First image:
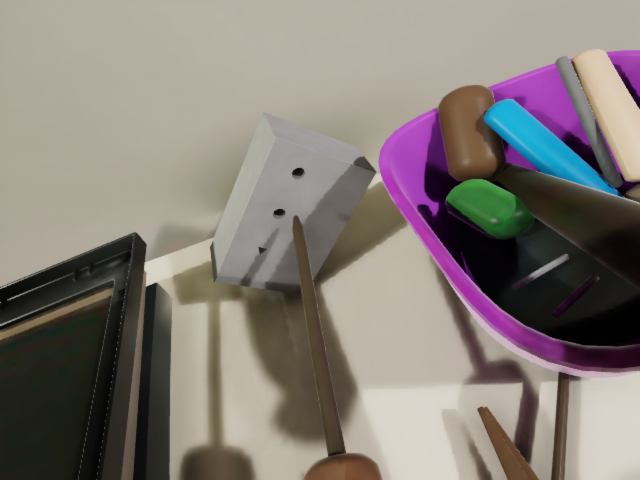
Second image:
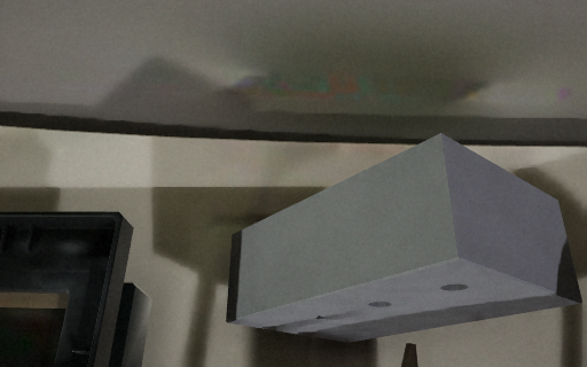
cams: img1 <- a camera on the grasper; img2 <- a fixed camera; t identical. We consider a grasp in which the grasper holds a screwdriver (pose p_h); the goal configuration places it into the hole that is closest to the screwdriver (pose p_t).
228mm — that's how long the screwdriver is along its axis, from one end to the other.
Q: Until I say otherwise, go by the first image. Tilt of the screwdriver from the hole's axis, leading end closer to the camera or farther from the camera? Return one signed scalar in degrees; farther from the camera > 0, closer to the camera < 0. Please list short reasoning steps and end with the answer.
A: If it were straight, the screwdriver would be seen about 37° from end-on
It's seen about 42° from end-on
Its back end leans 42 - 37 = 5° farther from the camera, so its leading end points closer to the camera
Answer: -5
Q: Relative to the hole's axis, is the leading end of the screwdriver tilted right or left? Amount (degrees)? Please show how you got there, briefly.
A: Leading end at (295, 217)
50 mm back along its center line: (310, 302)
If it were straight, that would be at (326, 290)
The difference has a component of 18.9 px left
At about 2.6 px/mm, that's 18.9 / 2.6 = 7.3 mm
Its back end leans asin(7.3 / 50) = 8° that way, so its leading end points right
Answer: 8° right
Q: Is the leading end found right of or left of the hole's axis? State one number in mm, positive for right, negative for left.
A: 7.0
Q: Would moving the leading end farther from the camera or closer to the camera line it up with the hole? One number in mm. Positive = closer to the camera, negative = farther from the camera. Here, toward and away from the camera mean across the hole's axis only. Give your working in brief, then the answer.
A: The first image: leading end at (295, 217), hole at (279, 214)
The second image: leading end at (411, 343), hole at (380, 304)
Let g be the gap along the axis, d the offset away from the first image's camera, and s the offset to the right in the first image
s ≈ 7.0 mm
In the first image it looks 4.0 mm out along the axis: 0.59 g + 0.81 d - 0.02 s = 4.0
In the second image it looks 10.2 mm out along the axis: 0.97 g + 0.22 d + 0.03 s = 10.2
Solving: g = 10.9 mm, d = -2.9 mm
Answer: -2.9
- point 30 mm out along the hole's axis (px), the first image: (292, 251)
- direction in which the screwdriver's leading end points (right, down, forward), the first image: [-0.16, -0.70, 0.69]
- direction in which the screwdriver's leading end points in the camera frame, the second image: [0.16, -0.92, 0.37]
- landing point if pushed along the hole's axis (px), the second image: (407, 302)
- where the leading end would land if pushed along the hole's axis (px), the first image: (290, 204)
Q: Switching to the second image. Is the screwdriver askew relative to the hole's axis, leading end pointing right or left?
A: right
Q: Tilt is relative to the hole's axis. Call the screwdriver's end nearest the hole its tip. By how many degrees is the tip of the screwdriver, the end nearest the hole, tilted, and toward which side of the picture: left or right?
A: 9° to the right
